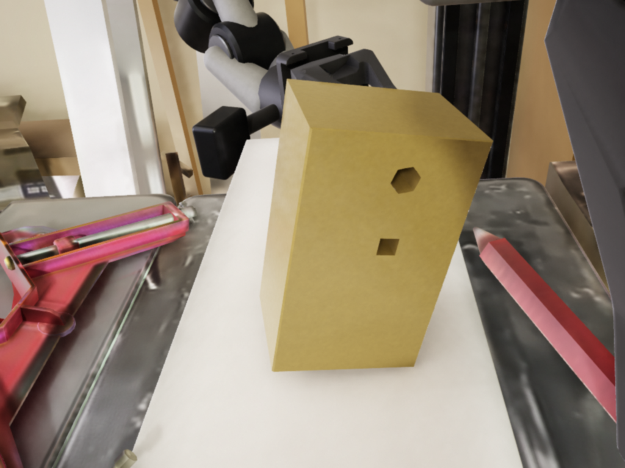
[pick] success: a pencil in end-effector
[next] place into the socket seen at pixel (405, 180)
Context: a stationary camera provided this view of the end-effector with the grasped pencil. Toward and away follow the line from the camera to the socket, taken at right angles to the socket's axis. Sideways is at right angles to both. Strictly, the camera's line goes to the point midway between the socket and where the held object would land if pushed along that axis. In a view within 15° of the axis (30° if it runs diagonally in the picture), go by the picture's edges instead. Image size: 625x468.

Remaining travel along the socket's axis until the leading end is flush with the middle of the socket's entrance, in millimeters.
22.8 mm
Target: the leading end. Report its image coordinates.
x=474, y=227
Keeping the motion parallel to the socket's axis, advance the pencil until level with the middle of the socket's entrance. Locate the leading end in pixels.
x=440, y=185
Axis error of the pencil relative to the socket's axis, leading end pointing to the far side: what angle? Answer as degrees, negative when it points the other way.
-7
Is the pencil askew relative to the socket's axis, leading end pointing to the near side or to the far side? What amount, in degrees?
7° to the near side
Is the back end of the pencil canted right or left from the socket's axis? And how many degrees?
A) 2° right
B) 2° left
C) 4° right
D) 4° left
A
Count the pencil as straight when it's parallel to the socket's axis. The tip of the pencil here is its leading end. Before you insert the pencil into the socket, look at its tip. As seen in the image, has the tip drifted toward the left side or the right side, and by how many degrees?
The left side, 2 degrees
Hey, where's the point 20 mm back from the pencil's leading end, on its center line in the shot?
x=518, y=278
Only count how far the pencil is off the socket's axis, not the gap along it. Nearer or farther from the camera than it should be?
farther
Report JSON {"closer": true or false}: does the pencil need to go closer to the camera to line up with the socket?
{"closer": true}
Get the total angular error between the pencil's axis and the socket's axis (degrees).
7
